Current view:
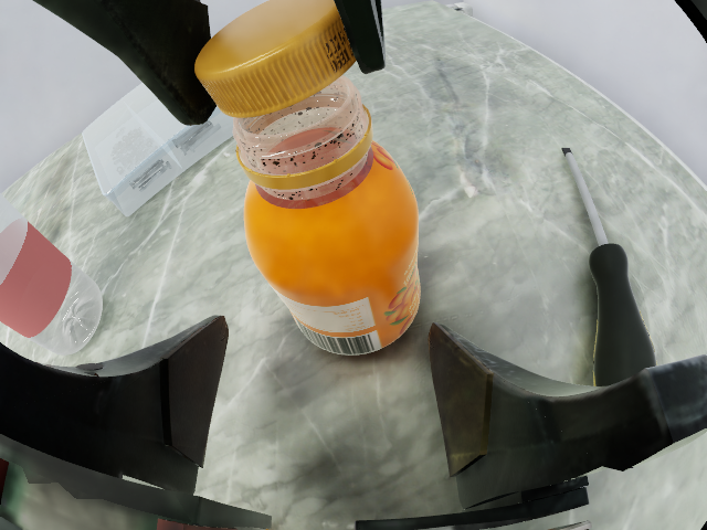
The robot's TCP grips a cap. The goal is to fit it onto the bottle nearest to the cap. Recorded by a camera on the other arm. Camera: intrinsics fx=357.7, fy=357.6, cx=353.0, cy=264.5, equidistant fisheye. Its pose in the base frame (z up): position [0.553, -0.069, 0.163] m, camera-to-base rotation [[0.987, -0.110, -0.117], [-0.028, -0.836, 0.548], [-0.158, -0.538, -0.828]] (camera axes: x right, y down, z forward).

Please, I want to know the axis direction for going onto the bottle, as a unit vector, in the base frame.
[0.00, 0.00, -1.00]
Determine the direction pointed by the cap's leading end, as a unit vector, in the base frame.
[0.15, 0.10, -0.98]
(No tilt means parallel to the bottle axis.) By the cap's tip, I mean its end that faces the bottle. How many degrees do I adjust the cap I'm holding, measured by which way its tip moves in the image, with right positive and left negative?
-10°
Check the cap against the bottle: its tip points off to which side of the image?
Right
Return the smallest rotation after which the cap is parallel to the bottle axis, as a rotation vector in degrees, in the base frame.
[-6, 9, 0]
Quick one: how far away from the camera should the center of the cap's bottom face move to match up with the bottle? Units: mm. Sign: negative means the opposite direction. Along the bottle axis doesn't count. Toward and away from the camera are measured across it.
1
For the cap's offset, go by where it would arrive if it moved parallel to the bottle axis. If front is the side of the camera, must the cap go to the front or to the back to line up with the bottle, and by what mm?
To the back, 1 mm.
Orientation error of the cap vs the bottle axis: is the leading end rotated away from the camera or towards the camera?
away
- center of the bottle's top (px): (292, 99)
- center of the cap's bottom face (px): (286, 63)
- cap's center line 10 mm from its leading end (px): (269, 32)
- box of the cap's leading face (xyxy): [217, 23, 364, 118]
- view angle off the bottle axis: 62 degrees
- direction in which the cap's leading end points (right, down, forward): [0.30, 0.43, 0.85]
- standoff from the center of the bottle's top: 11 mm
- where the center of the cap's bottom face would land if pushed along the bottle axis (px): (297, 99)
